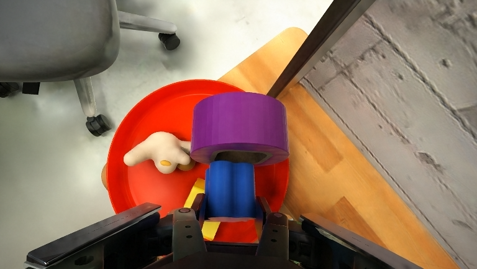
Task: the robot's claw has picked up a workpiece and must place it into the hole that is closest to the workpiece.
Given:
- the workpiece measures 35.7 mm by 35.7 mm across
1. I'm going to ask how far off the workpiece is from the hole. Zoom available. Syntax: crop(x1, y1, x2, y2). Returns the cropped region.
crop(190, 120, 300, 230)
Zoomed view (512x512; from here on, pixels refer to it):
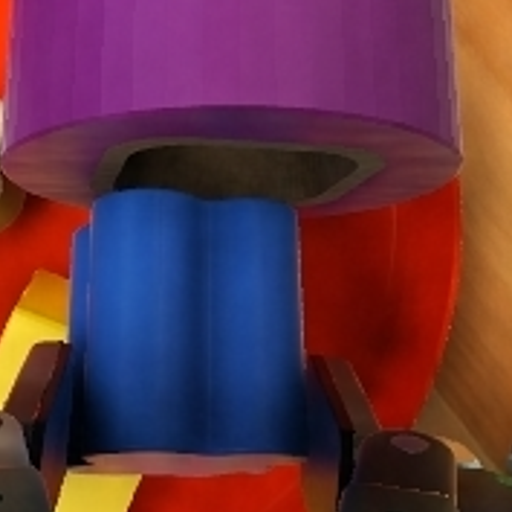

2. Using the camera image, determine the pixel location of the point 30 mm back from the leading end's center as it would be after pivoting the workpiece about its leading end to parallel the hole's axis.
[180, 403]

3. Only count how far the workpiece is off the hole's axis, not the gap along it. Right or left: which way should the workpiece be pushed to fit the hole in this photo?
It should be pushed to the right.

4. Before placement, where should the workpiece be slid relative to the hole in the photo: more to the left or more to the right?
It should be slid more to the right.

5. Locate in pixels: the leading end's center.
[182, 225]

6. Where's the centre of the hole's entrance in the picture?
[231, 177]

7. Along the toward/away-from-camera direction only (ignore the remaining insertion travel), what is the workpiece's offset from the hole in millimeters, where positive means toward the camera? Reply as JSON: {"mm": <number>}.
{"mm": -14.9}

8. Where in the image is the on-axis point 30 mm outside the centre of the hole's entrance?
[231, 366]

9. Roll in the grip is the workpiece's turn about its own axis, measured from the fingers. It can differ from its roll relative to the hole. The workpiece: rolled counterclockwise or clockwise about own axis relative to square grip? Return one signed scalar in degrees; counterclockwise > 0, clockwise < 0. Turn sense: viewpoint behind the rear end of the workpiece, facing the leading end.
-15

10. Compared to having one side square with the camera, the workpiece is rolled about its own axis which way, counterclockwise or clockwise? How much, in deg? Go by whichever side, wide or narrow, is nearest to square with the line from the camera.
Clockwise, 16°

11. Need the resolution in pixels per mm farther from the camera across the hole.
1.4

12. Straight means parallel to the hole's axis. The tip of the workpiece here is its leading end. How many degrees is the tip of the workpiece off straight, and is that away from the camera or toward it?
7°, away from the camera

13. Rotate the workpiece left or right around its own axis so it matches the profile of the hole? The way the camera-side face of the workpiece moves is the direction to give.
Left
